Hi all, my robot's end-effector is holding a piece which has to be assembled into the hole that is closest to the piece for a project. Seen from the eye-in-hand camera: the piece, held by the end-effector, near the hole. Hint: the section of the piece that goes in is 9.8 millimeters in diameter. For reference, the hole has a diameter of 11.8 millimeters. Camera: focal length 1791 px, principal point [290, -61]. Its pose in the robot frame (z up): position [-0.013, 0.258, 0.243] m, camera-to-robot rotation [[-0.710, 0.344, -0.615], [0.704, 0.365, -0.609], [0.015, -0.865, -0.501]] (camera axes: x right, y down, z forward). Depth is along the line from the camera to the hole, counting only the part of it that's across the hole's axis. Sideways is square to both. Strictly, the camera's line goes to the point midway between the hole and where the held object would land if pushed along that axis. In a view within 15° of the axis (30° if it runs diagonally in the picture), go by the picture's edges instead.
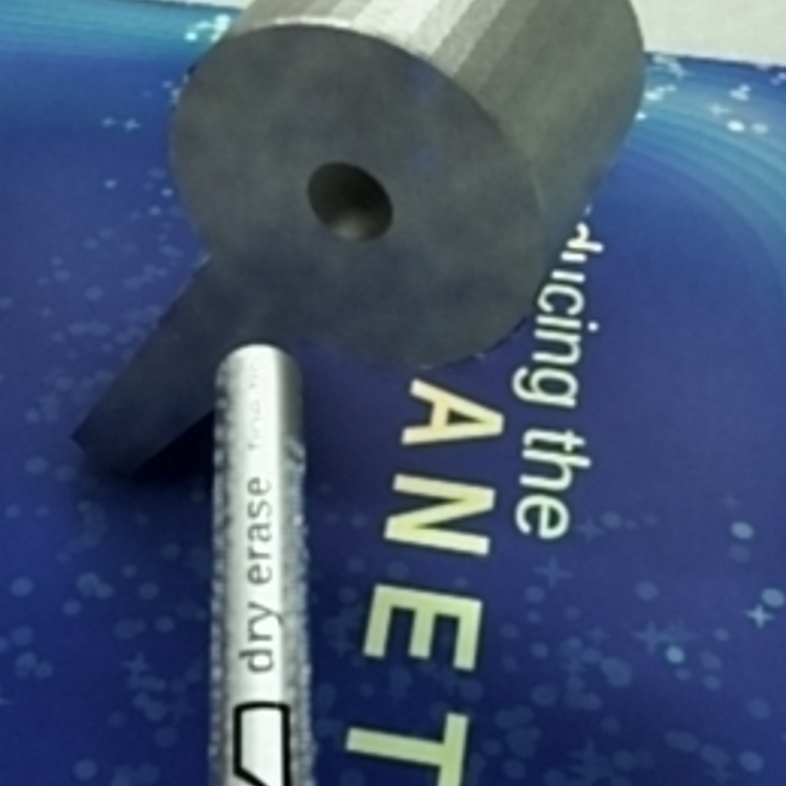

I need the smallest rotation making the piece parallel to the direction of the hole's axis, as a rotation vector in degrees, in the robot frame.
[0, 0, -27]
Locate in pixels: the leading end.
[259, 373]
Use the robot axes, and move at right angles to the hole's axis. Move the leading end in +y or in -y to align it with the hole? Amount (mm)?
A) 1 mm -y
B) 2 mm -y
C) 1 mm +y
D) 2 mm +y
A
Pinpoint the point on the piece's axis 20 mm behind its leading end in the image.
[260, 508]
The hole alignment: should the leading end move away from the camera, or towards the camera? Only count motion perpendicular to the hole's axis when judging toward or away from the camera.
Towards
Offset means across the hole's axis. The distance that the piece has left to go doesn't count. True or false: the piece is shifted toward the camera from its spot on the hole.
False
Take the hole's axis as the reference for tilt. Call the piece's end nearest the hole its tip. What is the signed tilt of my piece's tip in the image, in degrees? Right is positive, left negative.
-24°
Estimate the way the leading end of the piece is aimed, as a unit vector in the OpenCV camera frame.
[-0.02, -0.50, 0.87]
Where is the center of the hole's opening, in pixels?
[349, 202]
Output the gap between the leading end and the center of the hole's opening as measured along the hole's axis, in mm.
27 mm
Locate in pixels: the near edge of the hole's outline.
[369, 173]
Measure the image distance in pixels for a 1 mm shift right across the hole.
8.0
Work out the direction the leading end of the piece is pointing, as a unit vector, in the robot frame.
[-0.69, -0.73, 0.00]
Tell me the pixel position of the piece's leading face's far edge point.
[242, 402]
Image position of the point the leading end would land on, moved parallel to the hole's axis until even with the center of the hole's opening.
[355, 235]
